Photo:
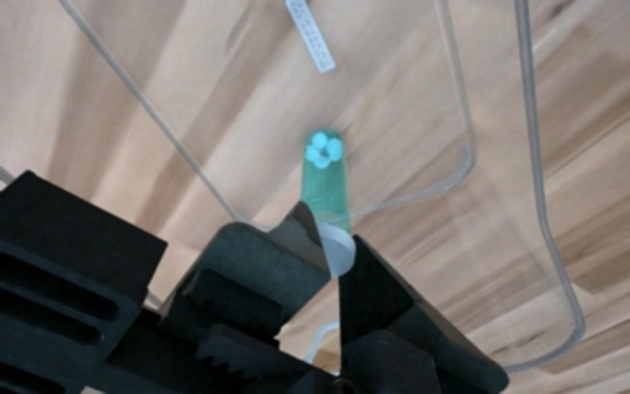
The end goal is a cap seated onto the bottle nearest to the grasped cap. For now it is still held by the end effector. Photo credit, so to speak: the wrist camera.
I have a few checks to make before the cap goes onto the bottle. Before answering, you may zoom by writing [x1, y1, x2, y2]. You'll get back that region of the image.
[270, 150, 400, 280]
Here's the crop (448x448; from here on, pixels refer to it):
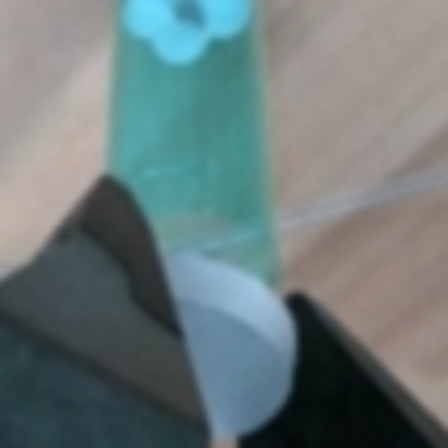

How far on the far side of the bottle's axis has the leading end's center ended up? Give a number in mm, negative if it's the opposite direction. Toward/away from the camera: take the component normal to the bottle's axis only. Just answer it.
-3

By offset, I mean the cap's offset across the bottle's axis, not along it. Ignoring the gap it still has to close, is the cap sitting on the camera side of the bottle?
Yes

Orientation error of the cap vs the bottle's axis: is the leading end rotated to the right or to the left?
Right

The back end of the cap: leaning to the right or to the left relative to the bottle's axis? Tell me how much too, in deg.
8° left

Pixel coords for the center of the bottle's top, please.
[189, 273]

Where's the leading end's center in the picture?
[184, 329]

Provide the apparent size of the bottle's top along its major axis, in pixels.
181

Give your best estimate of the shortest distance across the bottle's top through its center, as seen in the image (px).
123

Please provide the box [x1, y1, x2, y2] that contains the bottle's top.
[99, 209, 280, 332]

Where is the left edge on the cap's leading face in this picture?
[75, 318]

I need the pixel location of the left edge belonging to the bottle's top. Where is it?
[97, 273]

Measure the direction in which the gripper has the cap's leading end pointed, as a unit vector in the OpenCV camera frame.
[0.15, -0.68, 0.72]

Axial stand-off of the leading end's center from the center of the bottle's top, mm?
11 mm

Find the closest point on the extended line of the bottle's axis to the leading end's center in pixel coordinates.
[190, 343]

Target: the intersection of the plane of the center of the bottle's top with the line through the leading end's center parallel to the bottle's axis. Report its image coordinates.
[184, 259]

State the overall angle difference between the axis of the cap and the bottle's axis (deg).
8
